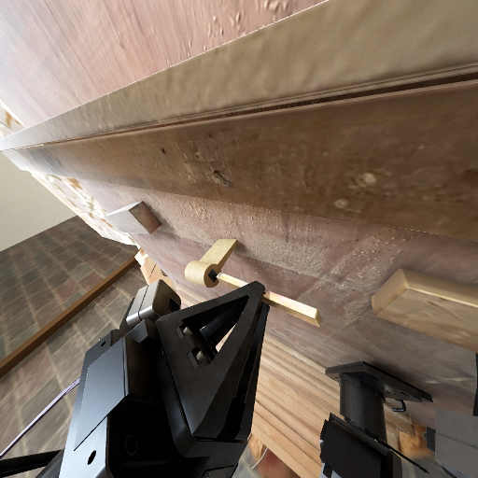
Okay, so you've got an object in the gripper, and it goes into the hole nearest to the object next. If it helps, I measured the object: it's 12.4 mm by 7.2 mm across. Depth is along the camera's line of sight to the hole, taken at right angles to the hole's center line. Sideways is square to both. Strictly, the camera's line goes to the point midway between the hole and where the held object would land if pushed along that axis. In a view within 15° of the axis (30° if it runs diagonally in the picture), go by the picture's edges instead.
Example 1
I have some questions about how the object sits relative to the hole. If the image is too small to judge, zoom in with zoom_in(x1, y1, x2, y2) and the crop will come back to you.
zoom_in(170, 220, 270, 320)
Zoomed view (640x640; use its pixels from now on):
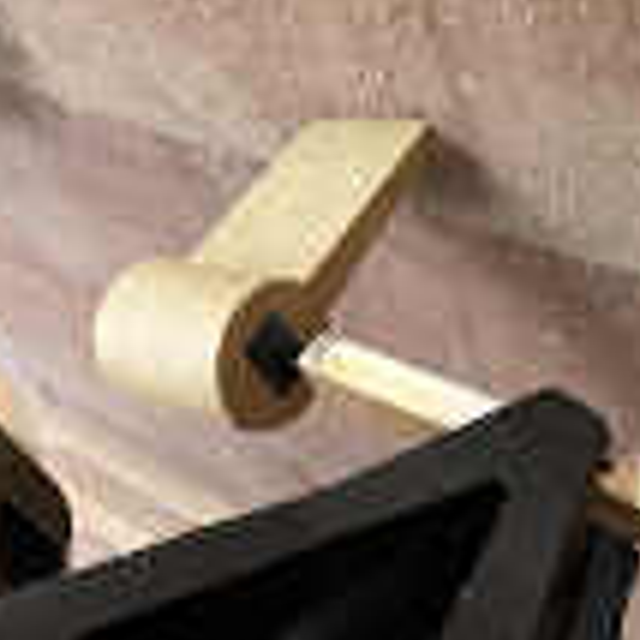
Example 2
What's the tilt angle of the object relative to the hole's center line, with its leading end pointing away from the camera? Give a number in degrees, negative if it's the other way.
1
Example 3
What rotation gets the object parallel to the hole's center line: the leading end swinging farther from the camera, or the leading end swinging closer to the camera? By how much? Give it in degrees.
closer, 1°
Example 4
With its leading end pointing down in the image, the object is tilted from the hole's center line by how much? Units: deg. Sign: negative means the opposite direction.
-6
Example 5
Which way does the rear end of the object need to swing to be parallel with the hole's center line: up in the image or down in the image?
up
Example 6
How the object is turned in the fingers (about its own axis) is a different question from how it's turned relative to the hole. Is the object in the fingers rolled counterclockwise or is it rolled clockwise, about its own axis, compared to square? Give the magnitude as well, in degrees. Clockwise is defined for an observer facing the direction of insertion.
Can't tell exactly from this view: probably between 22° clockwise and 8° counterclockwise. A closer look or another angle would help.
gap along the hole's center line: 12 mm
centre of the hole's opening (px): [277, 354]
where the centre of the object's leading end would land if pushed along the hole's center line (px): [276, 355]
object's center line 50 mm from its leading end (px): [555, 464]
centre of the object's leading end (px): [321, 367]
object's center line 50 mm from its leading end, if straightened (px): [566, 429]
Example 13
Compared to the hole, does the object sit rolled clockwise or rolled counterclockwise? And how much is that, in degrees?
Can't tell exactly from this view: somewhere between 17° clockwise and 12° counterclockwise. A closer look or another angle would help.
